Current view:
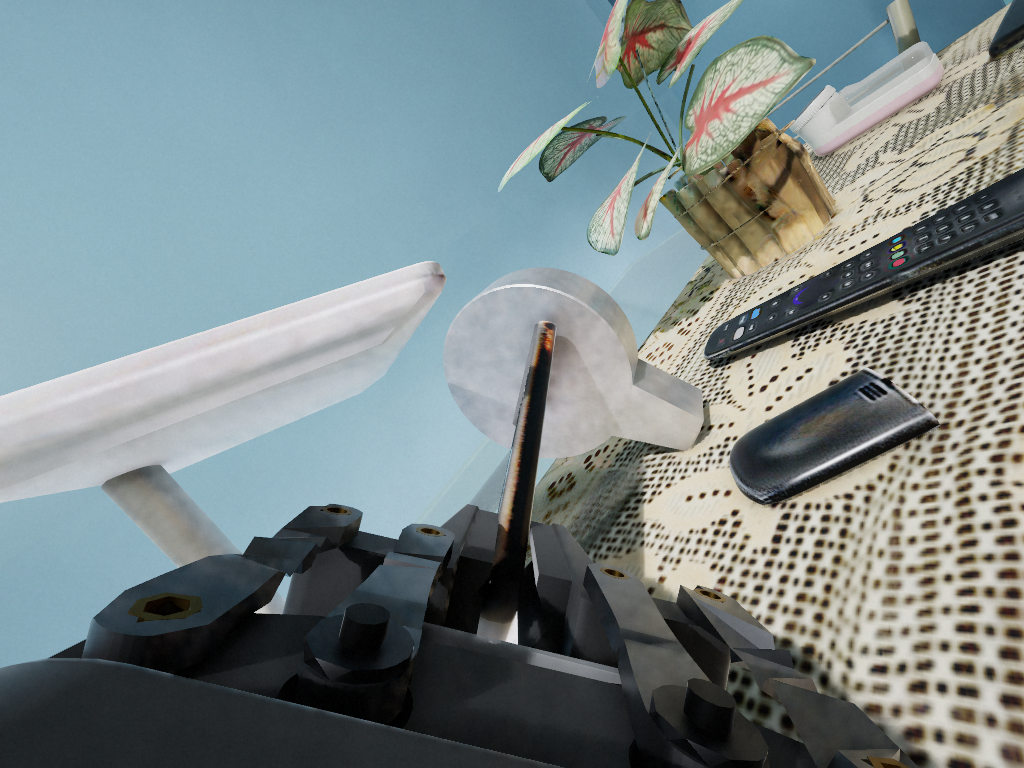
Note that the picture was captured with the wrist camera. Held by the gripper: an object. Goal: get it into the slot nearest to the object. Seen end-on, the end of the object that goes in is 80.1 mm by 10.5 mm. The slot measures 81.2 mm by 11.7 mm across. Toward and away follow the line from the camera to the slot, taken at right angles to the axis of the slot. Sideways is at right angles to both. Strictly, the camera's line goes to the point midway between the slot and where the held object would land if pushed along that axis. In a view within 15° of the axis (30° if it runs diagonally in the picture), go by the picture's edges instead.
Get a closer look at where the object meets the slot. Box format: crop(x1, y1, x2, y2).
crop(280, 260, 750, 730)
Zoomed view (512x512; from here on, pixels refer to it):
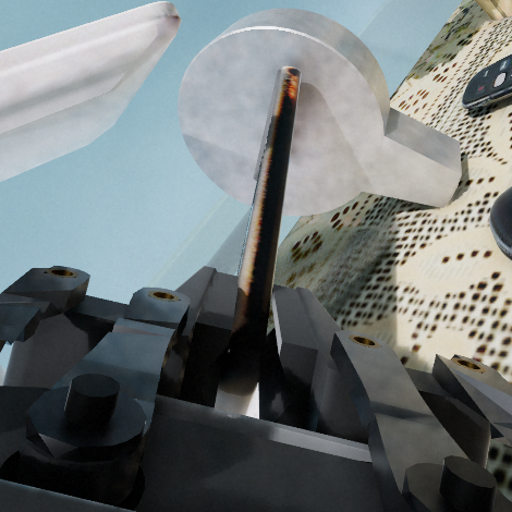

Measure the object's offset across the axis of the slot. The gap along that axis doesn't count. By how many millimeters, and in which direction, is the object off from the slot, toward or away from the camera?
10.7 mm toward the camera

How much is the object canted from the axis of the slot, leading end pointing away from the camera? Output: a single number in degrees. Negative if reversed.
-1

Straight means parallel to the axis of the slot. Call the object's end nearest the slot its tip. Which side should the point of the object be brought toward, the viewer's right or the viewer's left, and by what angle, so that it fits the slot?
The viewer's right, 12°

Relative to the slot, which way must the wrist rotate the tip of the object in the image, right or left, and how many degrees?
Right, 12 degrees

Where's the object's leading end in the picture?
[278, 120]

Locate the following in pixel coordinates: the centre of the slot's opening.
[273, 131]

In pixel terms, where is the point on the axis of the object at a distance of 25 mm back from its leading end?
[274, 147]

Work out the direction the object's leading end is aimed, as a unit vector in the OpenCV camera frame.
[0.15, -0.59, 0.79]

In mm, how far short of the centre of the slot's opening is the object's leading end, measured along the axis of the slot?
3.6 mm

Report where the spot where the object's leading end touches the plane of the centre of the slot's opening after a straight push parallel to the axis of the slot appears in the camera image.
[280, 117]

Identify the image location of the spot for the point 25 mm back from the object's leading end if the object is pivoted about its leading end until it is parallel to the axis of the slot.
[265, 142]
